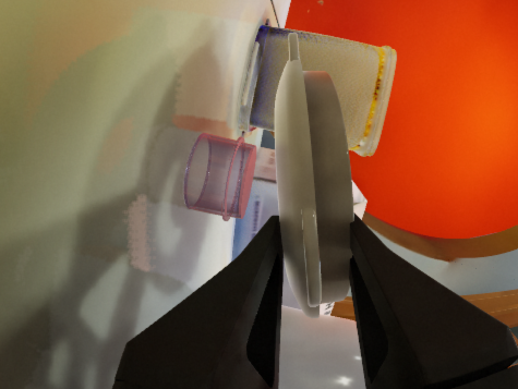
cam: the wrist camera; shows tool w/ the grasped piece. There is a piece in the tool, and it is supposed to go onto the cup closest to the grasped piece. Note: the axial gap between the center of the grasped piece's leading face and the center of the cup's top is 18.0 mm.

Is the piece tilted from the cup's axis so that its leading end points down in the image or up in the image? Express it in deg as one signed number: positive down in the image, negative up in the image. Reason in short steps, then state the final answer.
Leading end at (281, 189)
20 mm back along its center line: (318, 186)
If it were straight, that would be at (317, 195)
The difference has a component of 8.9 px up in the image
At about 1.8 px/mm, that's 8.9 / 1.8 = 4.9 mm
Its back end leans asin(4.9 / 20) = 14° that way, so its leading end points down in the image
=> 14

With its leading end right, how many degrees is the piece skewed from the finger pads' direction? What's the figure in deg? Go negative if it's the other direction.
-85

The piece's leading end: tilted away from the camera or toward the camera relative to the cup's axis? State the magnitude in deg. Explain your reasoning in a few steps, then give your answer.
If it were straight, the piece would be seen about 91° from end-on
It's seen about 88° from end-on
Its back end leans 91 - 88 = 3° toward the camera, so its leading end points away from the camera
=> away, 3°
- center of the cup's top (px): (249, 182)
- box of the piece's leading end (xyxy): [273, 88, 289, 290]
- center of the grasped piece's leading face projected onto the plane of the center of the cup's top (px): (249, 183)
